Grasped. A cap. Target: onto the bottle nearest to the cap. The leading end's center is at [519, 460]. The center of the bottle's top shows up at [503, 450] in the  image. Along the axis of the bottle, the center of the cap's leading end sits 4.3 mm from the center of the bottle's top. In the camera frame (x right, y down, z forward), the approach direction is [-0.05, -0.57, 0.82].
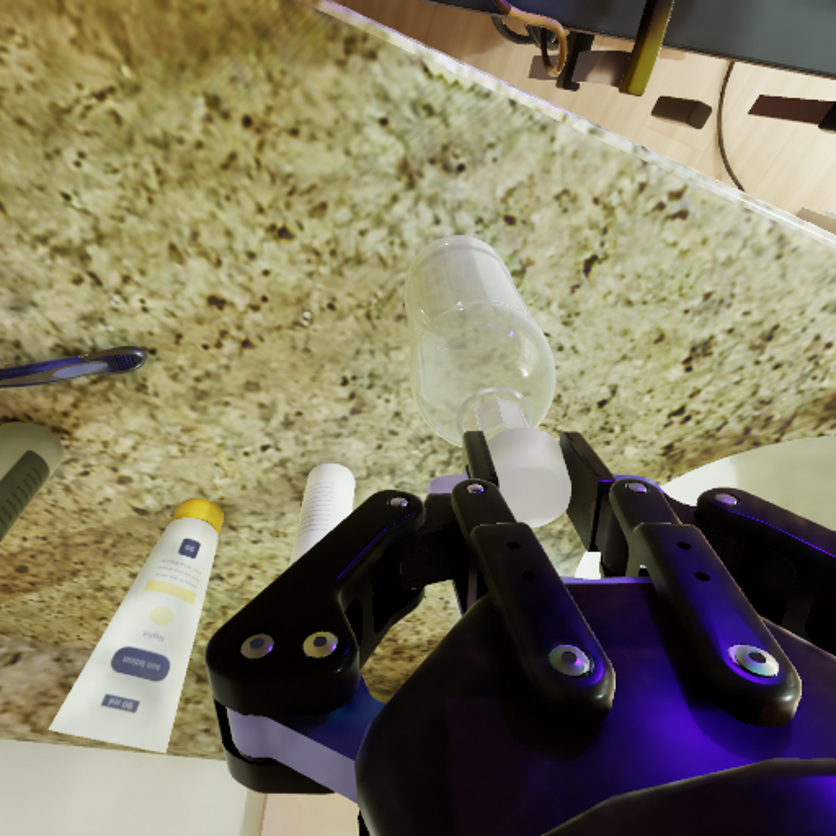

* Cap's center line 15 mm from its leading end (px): [526, 491]
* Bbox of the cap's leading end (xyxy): [477, 426, 561, 490]
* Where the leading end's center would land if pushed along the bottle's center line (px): [516, 452]
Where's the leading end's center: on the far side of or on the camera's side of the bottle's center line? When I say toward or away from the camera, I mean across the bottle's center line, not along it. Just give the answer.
Far side
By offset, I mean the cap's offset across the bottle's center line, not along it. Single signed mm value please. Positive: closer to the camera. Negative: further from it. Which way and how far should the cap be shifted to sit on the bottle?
2.6
